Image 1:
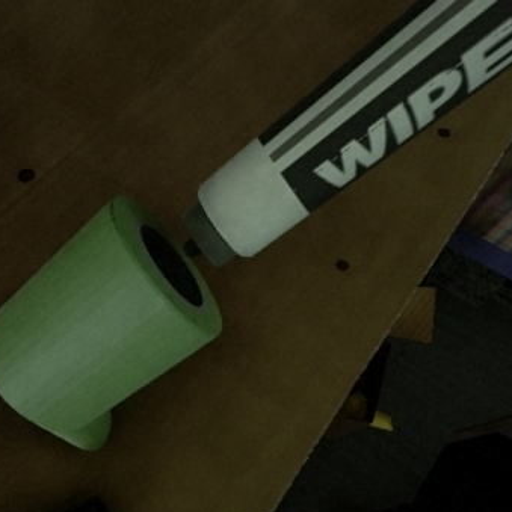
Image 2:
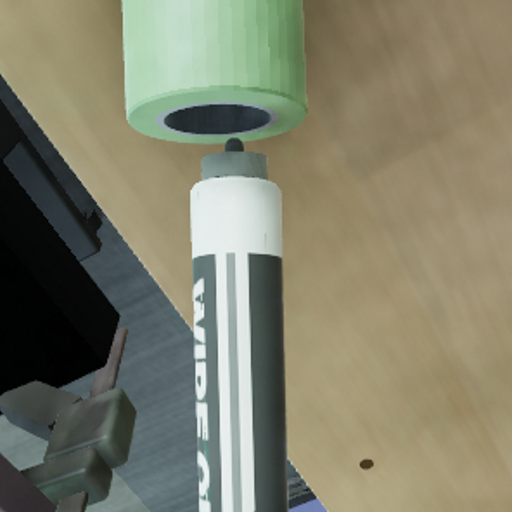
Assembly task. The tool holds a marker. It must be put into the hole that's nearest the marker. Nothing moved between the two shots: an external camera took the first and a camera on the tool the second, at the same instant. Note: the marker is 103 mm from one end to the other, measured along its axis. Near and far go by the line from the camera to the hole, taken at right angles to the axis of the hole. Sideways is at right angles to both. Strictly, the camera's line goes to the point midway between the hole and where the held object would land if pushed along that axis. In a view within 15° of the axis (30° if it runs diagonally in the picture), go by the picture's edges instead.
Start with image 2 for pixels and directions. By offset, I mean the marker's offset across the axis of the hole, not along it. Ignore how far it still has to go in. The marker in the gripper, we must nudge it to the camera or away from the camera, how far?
To the camera, 4.0 mm.
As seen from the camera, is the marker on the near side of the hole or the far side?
far
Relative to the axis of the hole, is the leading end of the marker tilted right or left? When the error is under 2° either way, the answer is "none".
none
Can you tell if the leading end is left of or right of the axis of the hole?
right
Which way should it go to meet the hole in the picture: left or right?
Left
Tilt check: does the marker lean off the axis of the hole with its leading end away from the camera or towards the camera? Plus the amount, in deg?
0°
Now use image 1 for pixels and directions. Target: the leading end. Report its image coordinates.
[185, 254]
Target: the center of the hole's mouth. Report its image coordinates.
[173, 265]
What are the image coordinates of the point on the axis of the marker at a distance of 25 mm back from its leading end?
[288, 172]
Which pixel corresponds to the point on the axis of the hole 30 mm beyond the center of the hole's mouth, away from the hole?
[303, 159]
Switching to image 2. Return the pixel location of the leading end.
[234, 137]
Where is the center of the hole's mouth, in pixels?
[217, 120]
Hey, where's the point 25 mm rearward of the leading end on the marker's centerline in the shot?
[237, 265]
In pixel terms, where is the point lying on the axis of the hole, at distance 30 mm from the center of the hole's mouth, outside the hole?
[223, 278]
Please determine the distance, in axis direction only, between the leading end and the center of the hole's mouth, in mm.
2.3
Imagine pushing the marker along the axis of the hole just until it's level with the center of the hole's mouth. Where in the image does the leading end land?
[233, 125]
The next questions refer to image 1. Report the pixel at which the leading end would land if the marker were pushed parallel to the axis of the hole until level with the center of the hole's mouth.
[177, 260]
